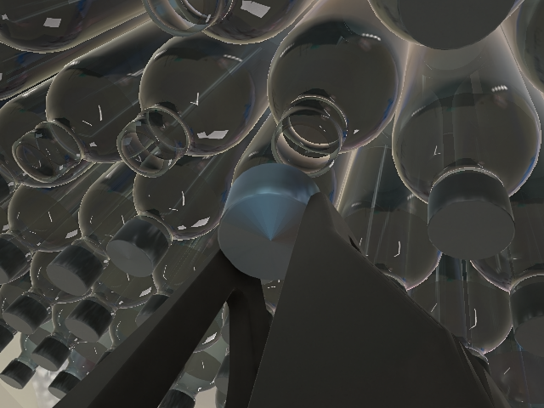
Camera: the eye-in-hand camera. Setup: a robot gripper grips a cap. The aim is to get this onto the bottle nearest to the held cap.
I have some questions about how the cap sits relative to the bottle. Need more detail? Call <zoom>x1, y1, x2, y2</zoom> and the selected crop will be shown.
<zoom>180, 50, 390, 260</zoom>
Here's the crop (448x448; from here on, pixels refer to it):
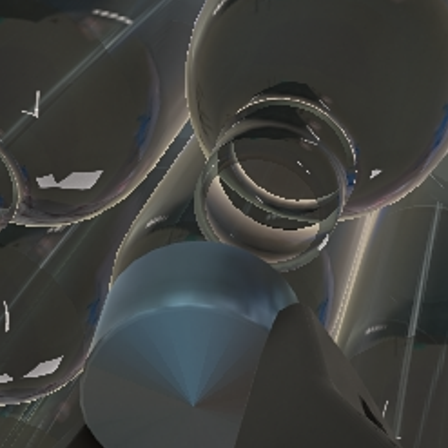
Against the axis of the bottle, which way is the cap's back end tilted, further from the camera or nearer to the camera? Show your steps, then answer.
Leading end at (202, 333)
10 mm back along its center line: (197, 374)
If it were straight, that would be at (179, 380)
The difference has a component of 11.5 px nearer to the camera
At about 5.49 px/mm, that's 11.5 / 5.49 = 2.1 mm
Its back end leans asin(2.1 / 10) = 12° that way, so its leading end points further from the camera
Answer: nearer
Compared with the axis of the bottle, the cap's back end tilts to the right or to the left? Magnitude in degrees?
right, 10°
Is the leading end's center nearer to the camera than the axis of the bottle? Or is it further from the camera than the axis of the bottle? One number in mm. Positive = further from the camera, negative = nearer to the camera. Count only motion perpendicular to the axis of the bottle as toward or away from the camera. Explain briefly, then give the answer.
Leading end at (202, 333), bottle at (261, 213)
Gap along the axis ≈ 36.3 mm
Pushed straight on, it lands at (265, 202)
Its miss has a component of 11.6 px nearer to the camera
Scale that way ≈ 5.01 px/mm
Offset = 11.6 / 5.01 = 2.3 mm
Answer: -2.3
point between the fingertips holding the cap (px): (218, 389)
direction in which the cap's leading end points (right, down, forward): [0.07, -0.51, 0.85]
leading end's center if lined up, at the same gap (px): (198, 345)
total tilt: 16°
